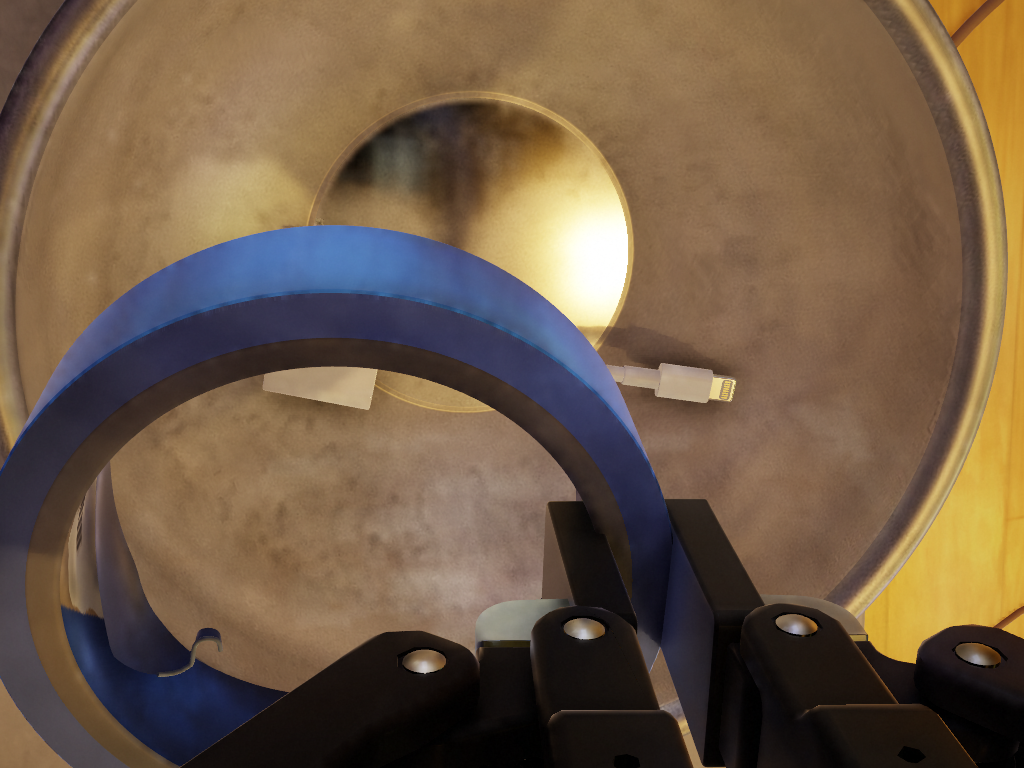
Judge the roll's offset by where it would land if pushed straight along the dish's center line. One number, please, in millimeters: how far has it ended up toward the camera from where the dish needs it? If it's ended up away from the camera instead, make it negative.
-3.3 mm
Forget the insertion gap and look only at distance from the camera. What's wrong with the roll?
Too far from the camera.
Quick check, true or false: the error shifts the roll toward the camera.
False
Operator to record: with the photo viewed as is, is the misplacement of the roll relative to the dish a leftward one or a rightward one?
Leftward
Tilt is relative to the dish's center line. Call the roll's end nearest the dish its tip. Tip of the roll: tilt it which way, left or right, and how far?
2° to the left
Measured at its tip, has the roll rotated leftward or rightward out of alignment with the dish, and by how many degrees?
Rightward, 2°
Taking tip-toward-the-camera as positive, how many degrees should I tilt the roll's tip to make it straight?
-5 degrees
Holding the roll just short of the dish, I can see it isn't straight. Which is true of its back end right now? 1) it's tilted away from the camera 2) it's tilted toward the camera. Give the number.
1
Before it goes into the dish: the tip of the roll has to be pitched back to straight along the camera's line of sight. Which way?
Away from the lens
